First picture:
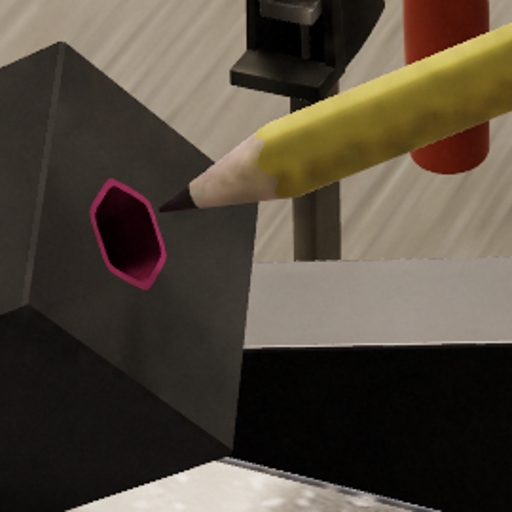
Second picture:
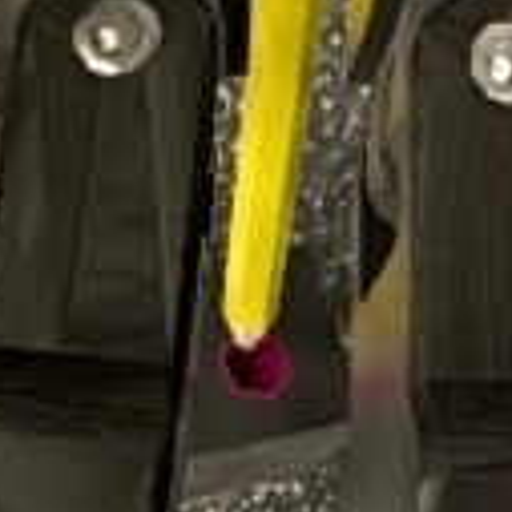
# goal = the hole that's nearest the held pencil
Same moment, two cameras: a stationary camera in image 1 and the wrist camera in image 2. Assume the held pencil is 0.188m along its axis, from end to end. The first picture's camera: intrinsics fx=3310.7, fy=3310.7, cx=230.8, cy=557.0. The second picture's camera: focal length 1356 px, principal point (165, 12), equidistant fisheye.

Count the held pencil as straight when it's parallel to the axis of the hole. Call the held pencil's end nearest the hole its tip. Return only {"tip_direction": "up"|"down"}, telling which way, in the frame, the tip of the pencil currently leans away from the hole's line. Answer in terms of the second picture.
{"tip_direction": "down"}

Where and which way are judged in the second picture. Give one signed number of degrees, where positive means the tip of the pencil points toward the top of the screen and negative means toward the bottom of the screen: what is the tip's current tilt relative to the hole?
-7

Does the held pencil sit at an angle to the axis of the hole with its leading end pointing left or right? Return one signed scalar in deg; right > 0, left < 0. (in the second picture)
12

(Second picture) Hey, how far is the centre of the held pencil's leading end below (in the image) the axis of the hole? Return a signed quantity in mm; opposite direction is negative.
-0.3
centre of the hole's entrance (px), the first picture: (128, 234)
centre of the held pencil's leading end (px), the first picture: (159, 210)
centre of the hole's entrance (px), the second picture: (255, 364)
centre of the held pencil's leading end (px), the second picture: (244, 354)
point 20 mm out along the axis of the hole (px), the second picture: (297, 310)
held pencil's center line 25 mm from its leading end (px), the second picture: (256, 261)
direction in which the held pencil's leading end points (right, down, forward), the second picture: [-0.02, 0.68, 0.73]
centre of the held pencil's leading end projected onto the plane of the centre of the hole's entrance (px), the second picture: (239, 361)
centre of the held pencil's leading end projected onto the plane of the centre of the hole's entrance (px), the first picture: (137, 219)

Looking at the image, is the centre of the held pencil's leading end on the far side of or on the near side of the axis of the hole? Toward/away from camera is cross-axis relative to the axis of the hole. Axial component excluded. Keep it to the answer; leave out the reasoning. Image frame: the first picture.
far side

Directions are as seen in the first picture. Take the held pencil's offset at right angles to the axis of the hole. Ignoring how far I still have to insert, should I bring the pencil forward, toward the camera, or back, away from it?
I should bring it forward.

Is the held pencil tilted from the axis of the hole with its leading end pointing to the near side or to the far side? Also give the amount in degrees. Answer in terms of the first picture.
near side, 14 deg
